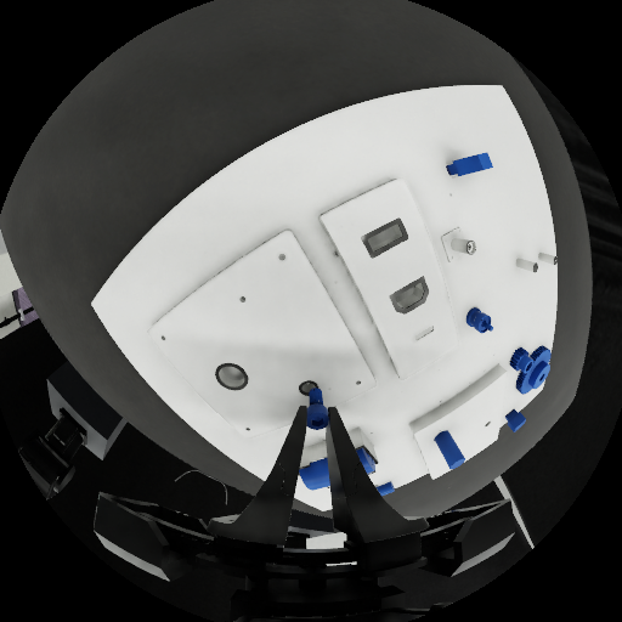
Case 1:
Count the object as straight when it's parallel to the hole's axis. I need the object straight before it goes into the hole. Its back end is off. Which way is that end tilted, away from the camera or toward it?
Toward the camera.
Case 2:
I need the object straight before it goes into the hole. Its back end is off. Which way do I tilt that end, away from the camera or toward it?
Away from the camera.
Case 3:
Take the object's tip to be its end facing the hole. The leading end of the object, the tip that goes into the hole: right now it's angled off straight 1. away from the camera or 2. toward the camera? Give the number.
1
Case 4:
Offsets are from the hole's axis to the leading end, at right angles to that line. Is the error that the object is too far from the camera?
Yes
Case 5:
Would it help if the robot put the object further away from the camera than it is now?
No
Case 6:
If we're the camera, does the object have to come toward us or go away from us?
toward us
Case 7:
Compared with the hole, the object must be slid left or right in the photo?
Left
